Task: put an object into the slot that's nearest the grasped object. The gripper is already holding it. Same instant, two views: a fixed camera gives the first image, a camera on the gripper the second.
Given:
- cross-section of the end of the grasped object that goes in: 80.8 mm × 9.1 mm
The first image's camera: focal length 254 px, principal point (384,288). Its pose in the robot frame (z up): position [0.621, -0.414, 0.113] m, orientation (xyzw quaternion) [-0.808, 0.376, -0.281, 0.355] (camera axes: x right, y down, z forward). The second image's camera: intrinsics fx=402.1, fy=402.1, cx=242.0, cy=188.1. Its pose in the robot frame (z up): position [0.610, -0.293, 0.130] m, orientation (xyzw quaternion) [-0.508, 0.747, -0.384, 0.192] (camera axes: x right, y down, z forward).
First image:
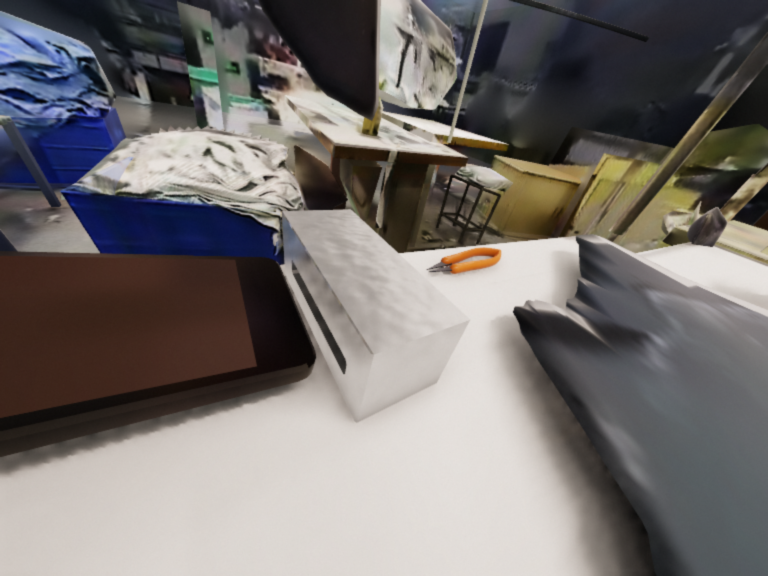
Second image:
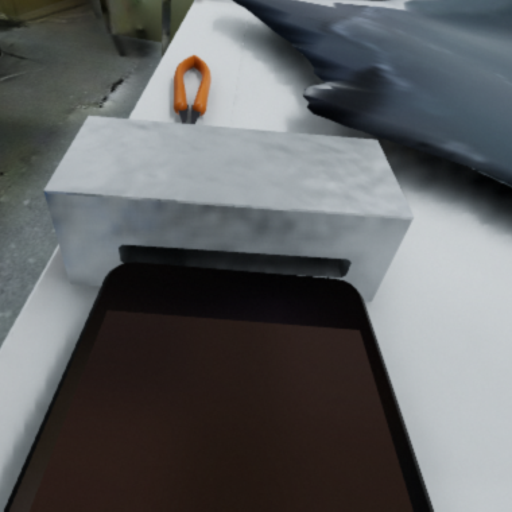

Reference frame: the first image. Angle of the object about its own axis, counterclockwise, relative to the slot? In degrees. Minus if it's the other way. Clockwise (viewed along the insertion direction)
-0.3
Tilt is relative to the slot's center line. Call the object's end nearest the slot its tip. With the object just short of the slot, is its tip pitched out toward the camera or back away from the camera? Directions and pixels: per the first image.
Back away from the camera
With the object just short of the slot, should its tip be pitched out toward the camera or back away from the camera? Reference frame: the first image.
Out toward the camera
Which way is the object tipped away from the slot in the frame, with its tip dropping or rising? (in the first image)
dropping
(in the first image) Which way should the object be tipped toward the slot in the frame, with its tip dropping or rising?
rising
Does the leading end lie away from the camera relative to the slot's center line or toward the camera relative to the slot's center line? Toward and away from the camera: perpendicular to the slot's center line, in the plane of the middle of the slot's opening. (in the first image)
Toward
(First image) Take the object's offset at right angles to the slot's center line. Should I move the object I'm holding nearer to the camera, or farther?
I should move it farther.
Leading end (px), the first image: (293,305)
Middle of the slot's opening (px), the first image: (313,307)
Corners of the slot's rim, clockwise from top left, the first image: (291,258), (347,361), (344,376), (291,272)
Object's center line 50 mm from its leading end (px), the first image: (160,316)
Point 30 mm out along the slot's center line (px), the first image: (249,321)
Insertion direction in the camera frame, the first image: [0.84, -0.18, 0.51]
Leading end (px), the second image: (235,277)
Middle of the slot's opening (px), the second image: (236,261)
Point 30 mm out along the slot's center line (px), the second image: (234,339)
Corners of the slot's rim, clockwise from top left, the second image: (117,244), (352,259), (345,278), (120,264)
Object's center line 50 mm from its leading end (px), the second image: (230,432)
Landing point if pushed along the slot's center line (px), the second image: (236,255)
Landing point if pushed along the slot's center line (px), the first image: (313,301)
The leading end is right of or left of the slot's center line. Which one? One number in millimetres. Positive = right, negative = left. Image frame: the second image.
-0.1
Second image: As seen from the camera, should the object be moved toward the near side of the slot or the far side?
far
